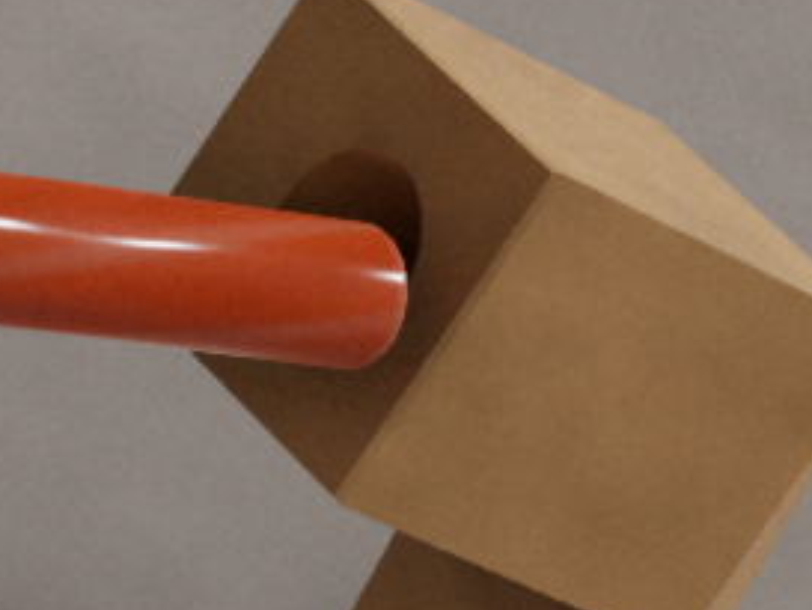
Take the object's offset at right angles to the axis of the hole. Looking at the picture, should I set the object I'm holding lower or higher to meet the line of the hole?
higher
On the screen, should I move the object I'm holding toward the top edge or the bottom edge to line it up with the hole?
top
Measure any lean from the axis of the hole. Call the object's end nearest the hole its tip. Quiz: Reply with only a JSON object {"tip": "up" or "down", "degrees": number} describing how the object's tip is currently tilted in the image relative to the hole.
{"tip": "up", "degrees": 13}
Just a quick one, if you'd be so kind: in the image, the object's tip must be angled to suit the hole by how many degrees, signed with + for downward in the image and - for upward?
+13°
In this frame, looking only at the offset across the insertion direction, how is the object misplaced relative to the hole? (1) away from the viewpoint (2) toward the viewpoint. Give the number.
2
